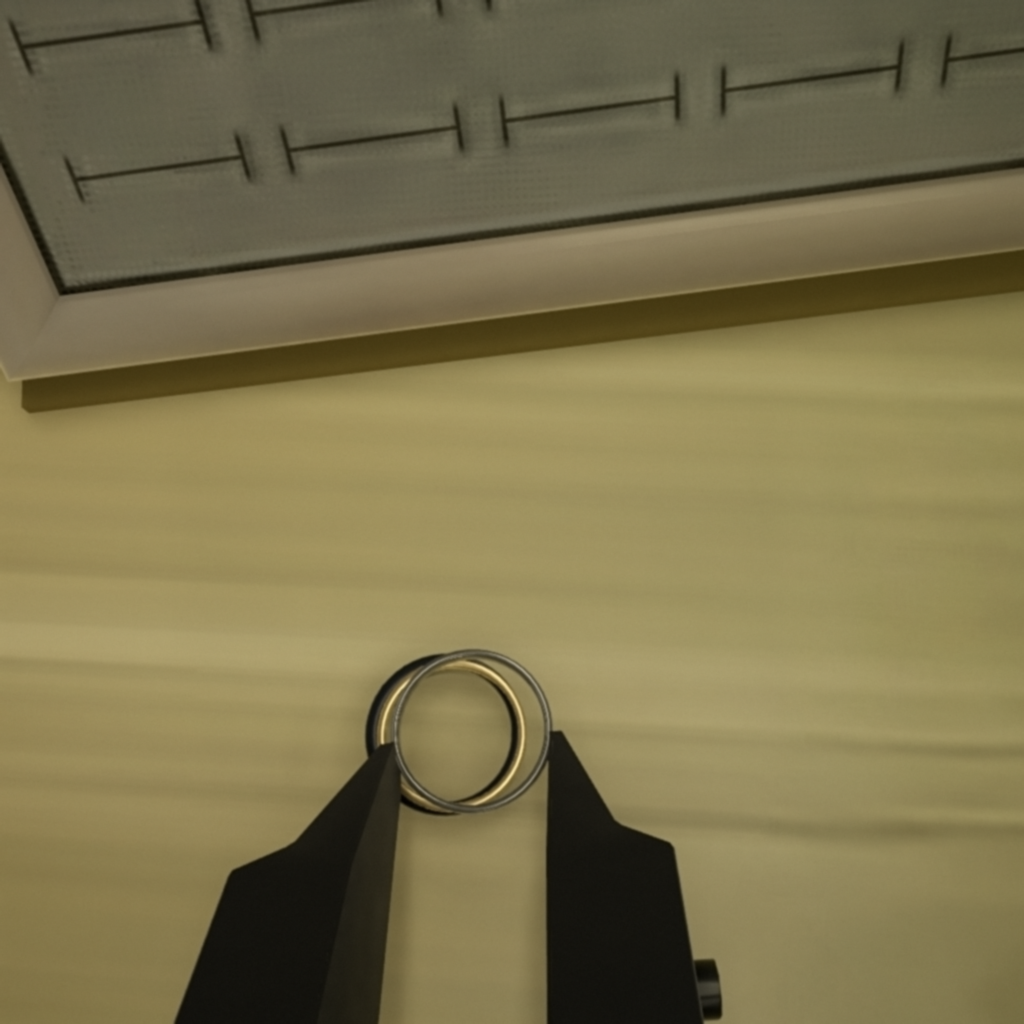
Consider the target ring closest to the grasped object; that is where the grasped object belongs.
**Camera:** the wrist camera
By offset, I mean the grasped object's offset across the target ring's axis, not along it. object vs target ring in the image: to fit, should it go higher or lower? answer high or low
high

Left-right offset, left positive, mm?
-4 mm

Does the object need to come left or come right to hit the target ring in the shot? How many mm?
Left, 4 mm
